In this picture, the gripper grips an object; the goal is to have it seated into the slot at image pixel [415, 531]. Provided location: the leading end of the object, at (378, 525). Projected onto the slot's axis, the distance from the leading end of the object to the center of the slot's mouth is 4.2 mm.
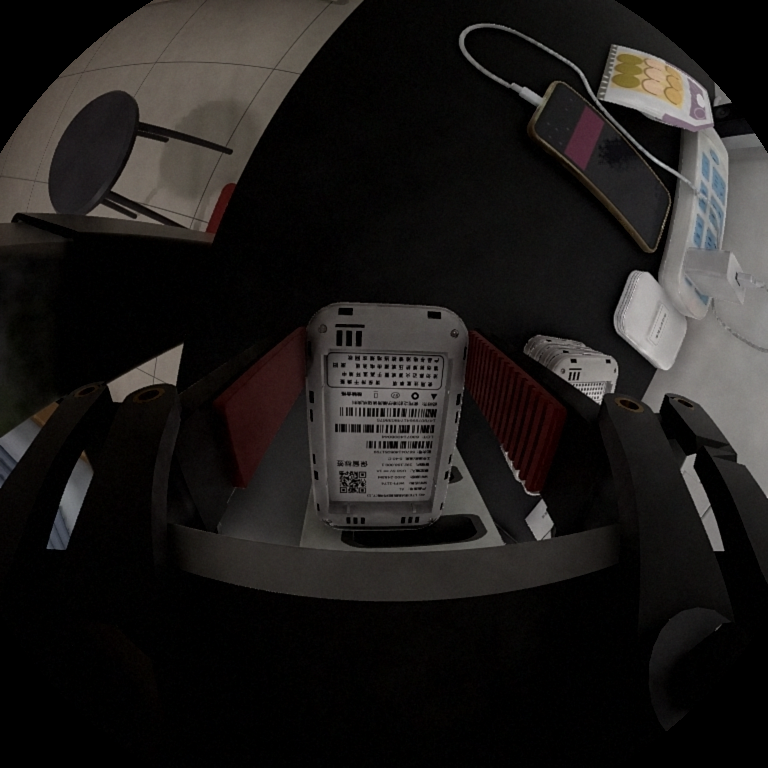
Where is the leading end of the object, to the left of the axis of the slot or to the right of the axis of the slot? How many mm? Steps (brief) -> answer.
Leading end at (378, 525), slot at (415, 531)
Gap along the axis ≈ 4.2 mm
Pushed straight in, it lands at (378, 530)
Its miss has a component of 37.3 px left
Scale that way ≈ 1.9 px/mm
Offset = 37.3 / 1.9 = 19.6 mm
Answer: Left, 19.6 mm

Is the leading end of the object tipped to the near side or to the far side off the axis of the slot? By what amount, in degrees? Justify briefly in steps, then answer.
If it were straight, the object would be seen about 43° from end-on
It's seen about 45° from end-on
Its back end leans 45 - 43 = 2° to the far side, so its leading end points to the near side
Answer: Near side, 2 degrees

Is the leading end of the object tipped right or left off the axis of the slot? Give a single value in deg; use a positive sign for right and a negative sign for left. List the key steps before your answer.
Leading end at (378, 525)
50 mm back along its center line: (382, 443)
If it were straight, that would be at (381, 445)
The difference has a component of 0.8 px right
At about 2.31 px/mm, that's 0.8 / 2.31 = 0.3 mm
Its back end leans asin(0.3 / 50) = 0° that way
Answer: 0

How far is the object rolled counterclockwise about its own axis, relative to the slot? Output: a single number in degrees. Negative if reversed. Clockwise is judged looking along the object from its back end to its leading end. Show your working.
Across its leading end, its midline runs from (333, 524) to (423, 523)
Matched to the slot, that would run from (333, 524) to (422, 523)
So it's rolled about 0°
Answer: 0

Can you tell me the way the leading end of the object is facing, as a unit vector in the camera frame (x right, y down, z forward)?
[-0.04, 0.95, 0.32]
